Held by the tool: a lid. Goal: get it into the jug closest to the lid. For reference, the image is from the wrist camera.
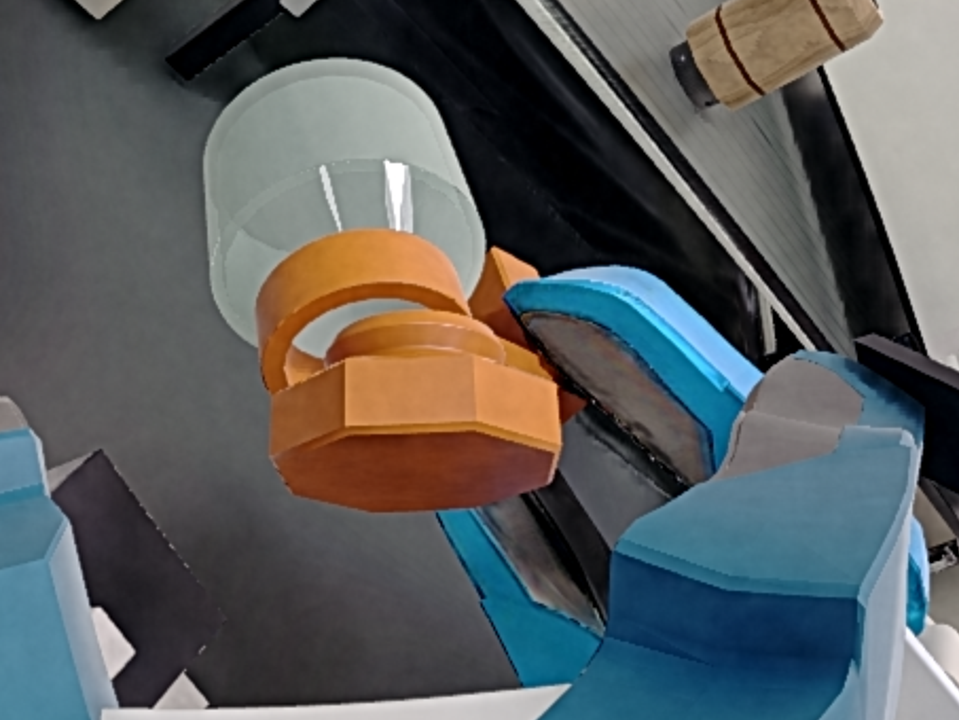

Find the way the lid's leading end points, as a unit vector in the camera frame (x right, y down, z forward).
[-0.01, -0.80, 0.60]
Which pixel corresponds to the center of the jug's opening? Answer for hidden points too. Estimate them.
(370, 359)
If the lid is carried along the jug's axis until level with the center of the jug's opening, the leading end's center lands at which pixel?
(402, 304)
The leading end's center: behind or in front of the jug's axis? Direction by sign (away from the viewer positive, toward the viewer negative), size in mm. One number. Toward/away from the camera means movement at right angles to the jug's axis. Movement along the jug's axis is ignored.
-12
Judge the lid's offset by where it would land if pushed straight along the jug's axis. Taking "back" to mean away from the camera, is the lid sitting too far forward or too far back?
too far forward
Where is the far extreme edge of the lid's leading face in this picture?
(425, 378)
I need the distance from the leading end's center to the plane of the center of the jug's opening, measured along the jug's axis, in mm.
10 mm
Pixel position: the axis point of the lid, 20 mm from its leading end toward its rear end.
(417, 459)
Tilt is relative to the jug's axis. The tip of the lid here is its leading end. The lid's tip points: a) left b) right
b
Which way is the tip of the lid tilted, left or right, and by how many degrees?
Right, 11.9 degrees
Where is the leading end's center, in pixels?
(414, 346)
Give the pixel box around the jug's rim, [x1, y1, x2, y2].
[284, 299, 454, 413]
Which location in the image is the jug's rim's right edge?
(454, 339)
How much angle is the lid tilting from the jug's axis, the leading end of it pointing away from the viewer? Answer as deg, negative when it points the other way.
-16.1
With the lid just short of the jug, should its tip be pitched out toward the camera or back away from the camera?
Back away from the camera
